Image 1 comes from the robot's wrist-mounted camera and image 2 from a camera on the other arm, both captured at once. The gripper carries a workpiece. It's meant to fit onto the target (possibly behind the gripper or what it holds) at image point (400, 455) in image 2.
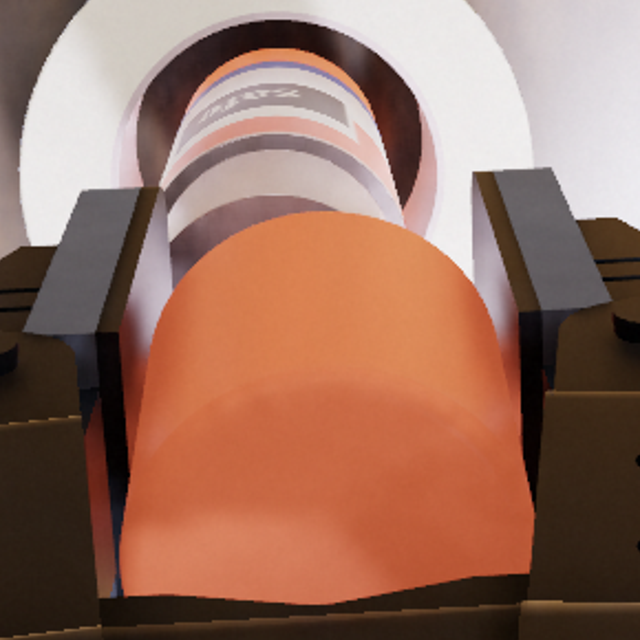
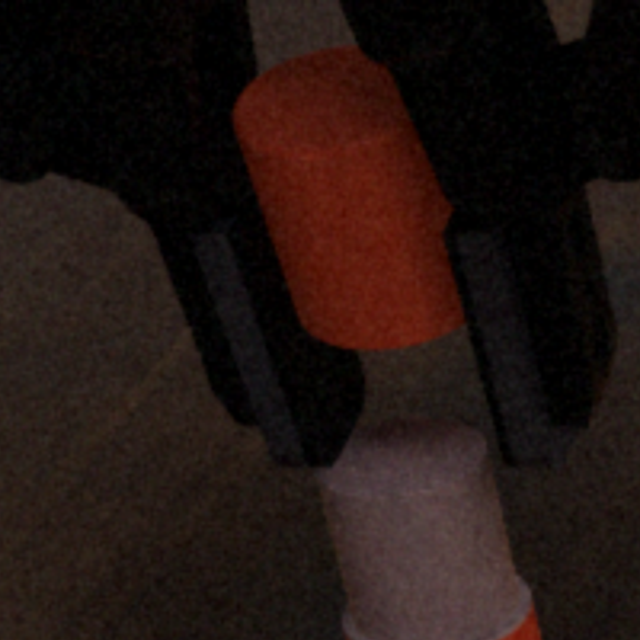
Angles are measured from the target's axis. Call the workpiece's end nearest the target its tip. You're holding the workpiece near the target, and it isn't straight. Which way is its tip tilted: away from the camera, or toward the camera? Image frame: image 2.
away

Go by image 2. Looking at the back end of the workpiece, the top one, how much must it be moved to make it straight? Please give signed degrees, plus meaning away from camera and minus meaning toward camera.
+8°

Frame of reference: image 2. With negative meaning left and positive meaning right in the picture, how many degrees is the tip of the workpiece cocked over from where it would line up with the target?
4°

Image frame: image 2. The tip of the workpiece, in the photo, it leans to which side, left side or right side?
right
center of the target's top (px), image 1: [274, 327]
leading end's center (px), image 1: [325, 375]
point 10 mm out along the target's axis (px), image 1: [273, 357]
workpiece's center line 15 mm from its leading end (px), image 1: [327, 466]
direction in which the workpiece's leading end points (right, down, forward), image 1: [-0.06, -0.29, 0.95]
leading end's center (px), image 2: [397, 292]
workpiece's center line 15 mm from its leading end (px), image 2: [365, 191]
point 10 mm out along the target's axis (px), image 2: [384, 388]
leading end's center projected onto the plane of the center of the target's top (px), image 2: [433, 449]
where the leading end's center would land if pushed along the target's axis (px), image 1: [320, 302]

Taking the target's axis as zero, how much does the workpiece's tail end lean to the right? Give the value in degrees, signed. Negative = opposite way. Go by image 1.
0

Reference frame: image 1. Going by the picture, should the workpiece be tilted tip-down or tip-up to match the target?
tip-down
